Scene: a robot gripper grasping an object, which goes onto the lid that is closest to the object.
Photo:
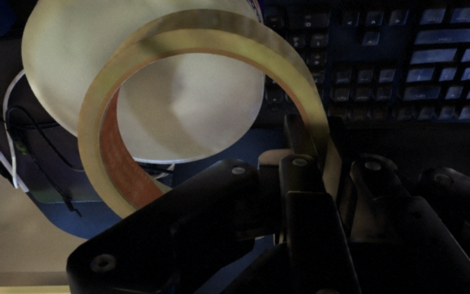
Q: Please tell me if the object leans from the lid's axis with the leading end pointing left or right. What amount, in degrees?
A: 3.0° right

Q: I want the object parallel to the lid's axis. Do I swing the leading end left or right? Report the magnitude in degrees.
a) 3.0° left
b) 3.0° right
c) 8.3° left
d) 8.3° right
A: a

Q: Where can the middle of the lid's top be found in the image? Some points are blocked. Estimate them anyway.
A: (143, 93)

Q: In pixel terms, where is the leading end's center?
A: (209, 122)

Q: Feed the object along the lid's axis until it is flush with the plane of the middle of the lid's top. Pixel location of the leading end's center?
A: (212, 98)

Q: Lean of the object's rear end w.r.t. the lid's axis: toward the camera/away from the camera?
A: Toward

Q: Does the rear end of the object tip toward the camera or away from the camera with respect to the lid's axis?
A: Toward

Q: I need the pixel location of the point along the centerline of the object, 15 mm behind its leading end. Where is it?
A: (206, 140)

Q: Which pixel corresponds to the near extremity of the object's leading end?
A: (239, 13)
